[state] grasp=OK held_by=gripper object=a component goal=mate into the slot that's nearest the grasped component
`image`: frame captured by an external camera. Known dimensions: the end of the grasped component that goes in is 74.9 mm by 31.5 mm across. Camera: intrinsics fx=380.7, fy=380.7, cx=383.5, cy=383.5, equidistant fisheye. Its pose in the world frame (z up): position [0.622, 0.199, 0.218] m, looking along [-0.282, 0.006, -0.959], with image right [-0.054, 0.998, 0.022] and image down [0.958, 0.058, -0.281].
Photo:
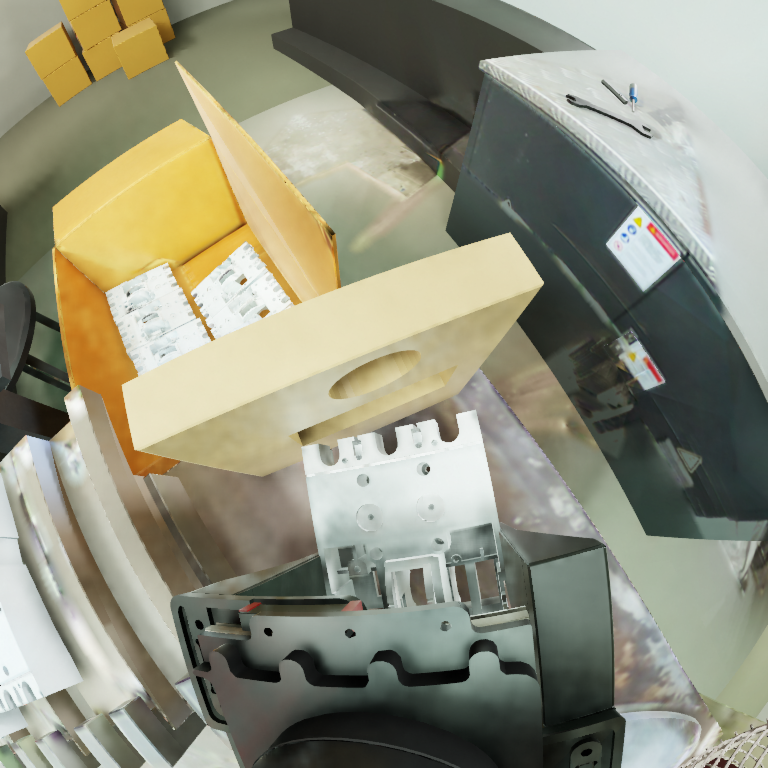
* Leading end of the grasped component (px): (392, 433)
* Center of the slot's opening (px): (375, 408)
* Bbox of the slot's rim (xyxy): [287, 364, 458, 446]
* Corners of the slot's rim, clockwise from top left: (287, 436), (458, 364), (445, 386), (302, 446)
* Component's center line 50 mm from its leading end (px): (412, 544)
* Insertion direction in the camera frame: [-0.40, -0.88, 0.25]
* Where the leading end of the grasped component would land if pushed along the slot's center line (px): (380, 407)
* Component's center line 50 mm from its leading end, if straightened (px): (439, 536)
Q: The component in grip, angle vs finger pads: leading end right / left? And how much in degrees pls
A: Left, 1°
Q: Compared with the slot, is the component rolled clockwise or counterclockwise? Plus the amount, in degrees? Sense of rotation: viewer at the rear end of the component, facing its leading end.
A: Counterclockwise, 15°
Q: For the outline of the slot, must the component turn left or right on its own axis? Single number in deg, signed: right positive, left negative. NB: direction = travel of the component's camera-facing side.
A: 15
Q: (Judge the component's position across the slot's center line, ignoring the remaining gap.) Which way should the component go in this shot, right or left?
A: It should go left.
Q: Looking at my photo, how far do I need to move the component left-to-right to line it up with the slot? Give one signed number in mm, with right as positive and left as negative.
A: -2 mm
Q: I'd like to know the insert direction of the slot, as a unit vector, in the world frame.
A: [-0.89, -0.45, 0.00]
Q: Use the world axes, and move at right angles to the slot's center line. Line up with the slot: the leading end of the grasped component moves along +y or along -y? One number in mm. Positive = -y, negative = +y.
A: 2
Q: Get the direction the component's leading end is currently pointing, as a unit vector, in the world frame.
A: [-0.97, -0.23, 0.01]
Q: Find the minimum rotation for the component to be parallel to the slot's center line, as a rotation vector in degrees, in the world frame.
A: [0, 0, 14]
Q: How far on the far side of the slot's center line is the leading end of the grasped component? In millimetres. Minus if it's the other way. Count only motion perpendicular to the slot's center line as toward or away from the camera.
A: 3
